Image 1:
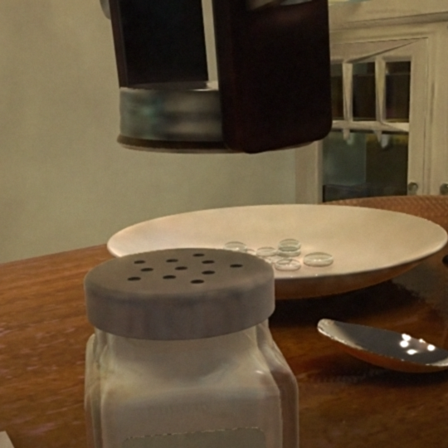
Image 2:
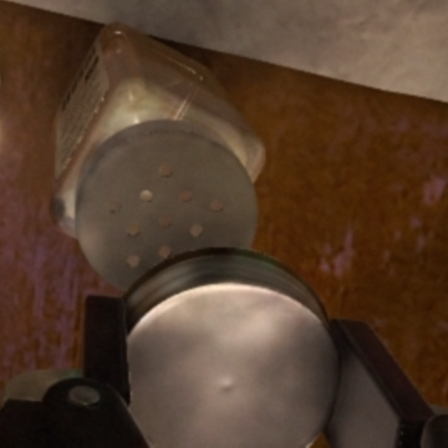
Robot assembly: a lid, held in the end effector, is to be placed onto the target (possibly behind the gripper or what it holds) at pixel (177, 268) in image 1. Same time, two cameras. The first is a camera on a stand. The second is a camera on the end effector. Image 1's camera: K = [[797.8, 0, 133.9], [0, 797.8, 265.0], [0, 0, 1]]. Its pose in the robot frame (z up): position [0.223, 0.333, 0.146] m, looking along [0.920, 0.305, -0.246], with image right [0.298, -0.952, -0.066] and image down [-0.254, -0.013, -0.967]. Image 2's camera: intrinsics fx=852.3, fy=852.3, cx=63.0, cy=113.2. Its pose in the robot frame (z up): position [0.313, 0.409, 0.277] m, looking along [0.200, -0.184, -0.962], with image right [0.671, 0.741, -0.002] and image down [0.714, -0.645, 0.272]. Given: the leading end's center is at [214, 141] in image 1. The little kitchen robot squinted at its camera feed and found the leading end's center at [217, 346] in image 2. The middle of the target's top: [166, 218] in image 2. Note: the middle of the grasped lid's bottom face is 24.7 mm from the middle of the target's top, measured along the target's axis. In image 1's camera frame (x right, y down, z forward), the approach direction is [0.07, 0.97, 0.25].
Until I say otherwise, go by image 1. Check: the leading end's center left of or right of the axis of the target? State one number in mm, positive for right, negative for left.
+9.3
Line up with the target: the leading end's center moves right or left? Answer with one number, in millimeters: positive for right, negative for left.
-9.3
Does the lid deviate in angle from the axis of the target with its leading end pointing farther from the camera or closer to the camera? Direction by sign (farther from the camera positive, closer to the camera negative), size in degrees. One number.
0
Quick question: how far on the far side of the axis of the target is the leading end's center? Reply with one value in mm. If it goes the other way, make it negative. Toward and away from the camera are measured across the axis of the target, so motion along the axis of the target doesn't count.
+15.6
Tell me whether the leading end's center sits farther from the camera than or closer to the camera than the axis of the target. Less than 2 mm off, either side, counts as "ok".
Farther
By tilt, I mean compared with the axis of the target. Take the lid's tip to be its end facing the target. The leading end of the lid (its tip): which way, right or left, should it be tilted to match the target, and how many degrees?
Right, 2°
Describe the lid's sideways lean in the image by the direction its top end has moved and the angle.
Right, 2°
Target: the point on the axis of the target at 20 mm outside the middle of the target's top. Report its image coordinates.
[172, 175]
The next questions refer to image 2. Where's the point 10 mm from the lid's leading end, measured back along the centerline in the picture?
[224, 376]
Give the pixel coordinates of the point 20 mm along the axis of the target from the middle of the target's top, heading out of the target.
[178, 258]
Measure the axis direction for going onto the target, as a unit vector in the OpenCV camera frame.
[0.00, -0.27, 0.96]
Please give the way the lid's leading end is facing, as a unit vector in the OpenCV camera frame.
[0.03, -0.30, 0.95]
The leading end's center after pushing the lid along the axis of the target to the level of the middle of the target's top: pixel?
[198, 287]
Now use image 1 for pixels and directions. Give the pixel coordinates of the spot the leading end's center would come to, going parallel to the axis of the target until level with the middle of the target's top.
[219, 249]
